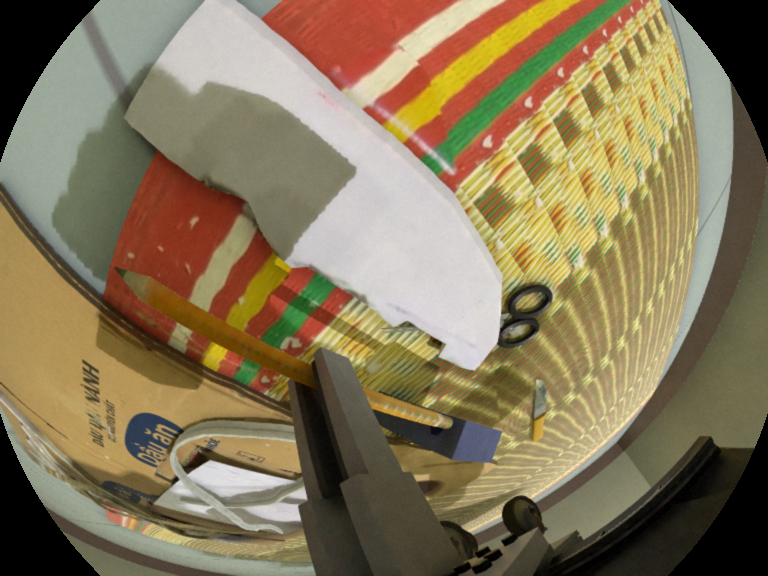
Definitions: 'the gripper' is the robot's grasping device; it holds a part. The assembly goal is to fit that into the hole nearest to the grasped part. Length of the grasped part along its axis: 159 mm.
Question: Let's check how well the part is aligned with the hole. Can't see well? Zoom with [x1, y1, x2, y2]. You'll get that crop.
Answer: [410, 380, 510, 480]
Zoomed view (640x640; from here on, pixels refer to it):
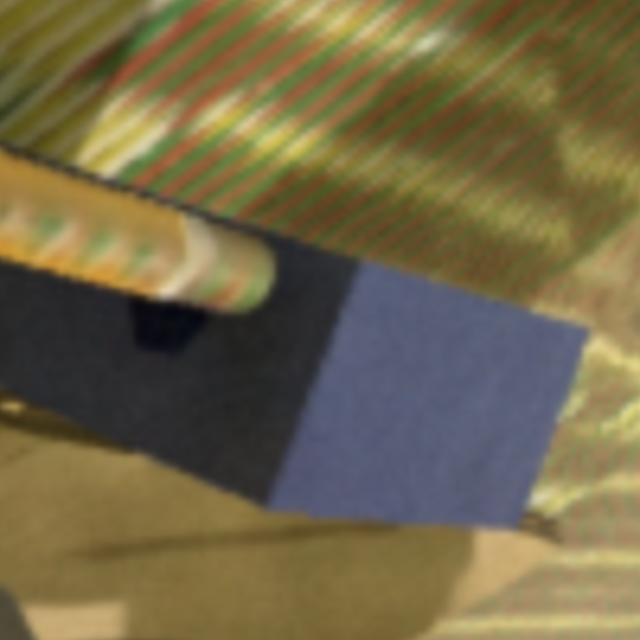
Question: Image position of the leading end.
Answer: (246, 276)
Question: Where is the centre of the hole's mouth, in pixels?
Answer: (168, 309)
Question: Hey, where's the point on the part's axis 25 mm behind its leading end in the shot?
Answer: (63, 224)
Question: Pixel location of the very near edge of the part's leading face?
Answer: (278, 284)
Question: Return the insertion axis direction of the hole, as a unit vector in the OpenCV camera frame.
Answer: [0.70, 0.50, 0.50]
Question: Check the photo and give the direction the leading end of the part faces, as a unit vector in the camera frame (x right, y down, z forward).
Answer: [0.70, 0.49, 0.52]
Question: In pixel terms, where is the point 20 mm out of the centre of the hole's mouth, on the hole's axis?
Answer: (25, 269)
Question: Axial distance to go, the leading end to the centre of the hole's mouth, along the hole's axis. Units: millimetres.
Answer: 2.7 mm
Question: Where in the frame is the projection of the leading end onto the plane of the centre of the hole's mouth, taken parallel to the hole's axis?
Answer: (262, 280)
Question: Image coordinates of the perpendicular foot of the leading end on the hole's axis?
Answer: (151, 305)
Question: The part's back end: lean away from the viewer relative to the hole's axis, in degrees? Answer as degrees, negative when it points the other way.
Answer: 0
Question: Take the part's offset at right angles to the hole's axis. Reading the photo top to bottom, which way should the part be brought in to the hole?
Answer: Toward the bottom
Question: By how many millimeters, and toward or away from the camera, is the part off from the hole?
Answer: 8.7 mm toward the camera.
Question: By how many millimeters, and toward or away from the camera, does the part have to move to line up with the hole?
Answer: 8.7 mm away from the camera.
